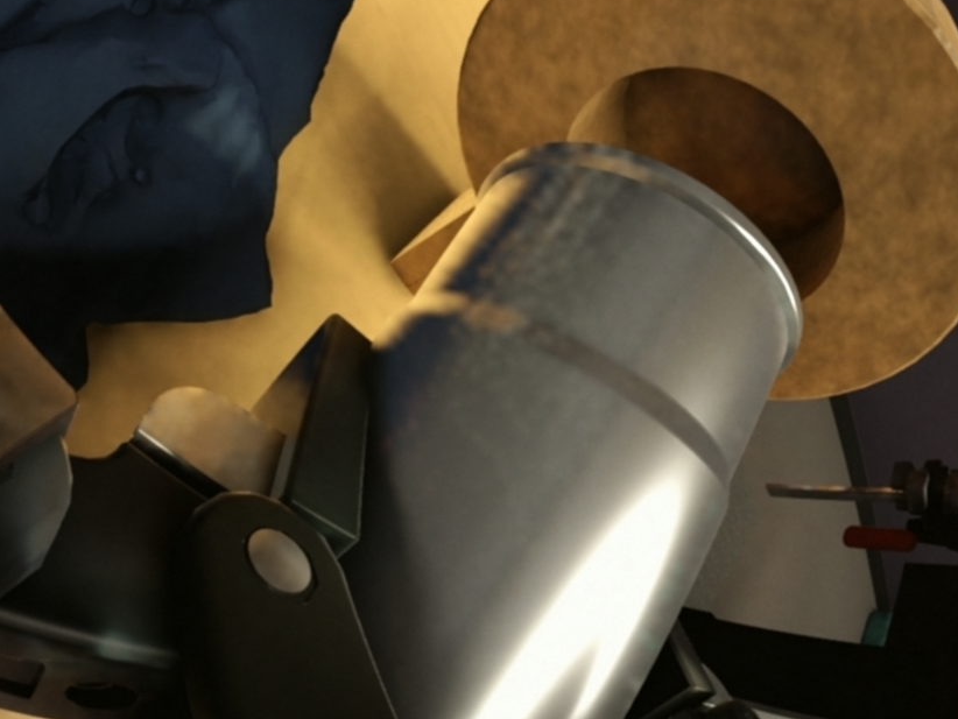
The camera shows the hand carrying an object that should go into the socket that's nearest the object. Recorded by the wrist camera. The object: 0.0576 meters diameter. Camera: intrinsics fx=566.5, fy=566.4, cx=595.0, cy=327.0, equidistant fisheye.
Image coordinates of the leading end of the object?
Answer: (630, 284)

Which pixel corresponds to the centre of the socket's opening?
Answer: (695, 208)

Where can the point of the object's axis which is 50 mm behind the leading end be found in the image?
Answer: (471, 563)

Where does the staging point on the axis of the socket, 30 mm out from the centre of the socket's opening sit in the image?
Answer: (633, 310)

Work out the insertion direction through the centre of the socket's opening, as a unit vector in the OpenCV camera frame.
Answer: [0.45, -0.68, 0.58]

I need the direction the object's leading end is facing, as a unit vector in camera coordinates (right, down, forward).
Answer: [0.45, -0.78, 0.44]

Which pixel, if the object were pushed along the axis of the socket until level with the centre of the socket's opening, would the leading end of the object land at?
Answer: (683, 201)

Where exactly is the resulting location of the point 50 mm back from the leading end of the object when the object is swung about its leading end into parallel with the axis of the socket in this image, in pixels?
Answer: (458, 550)

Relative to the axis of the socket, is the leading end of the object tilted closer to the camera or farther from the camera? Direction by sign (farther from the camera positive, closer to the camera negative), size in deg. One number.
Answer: -9.3

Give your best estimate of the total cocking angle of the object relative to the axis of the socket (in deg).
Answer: 9.7°
